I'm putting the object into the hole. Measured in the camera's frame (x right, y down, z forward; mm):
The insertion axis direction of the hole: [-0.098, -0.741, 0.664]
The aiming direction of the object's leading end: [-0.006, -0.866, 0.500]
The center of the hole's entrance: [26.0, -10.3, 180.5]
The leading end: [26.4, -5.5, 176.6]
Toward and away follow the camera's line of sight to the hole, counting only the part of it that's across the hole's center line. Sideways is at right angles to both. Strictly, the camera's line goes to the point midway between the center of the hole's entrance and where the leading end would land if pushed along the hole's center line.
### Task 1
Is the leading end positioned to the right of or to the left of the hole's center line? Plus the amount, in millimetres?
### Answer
0 mm
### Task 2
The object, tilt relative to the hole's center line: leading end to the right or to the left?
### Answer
Right
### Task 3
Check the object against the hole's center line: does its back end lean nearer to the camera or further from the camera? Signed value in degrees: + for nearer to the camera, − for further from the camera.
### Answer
-10.0
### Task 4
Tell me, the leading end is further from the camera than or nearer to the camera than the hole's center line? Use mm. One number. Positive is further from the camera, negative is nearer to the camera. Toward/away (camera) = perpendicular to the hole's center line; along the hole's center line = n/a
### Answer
0
